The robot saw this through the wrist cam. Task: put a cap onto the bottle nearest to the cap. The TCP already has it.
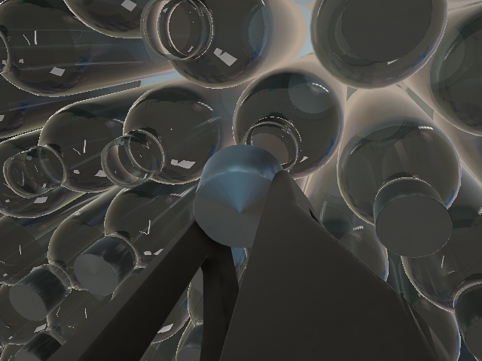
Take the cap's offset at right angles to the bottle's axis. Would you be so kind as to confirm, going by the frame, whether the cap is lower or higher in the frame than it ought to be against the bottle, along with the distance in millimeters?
Higher, 2.2 mm

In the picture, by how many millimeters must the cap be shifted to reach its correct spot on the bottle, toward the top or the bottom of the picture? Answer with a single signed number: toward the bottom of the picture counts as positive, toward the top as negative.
+2.2 mm

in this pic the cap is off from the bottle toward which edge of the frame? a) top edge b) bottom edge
a

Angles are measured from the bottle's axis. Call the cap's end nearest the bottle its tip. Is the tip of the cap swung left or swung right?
It's swung left.

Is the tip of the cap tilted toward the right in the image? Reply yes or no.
no

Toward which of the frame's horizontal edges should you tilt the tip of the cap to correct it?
Toward the bottom edge

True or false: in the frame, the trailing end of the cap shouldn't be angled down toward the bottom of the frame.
True
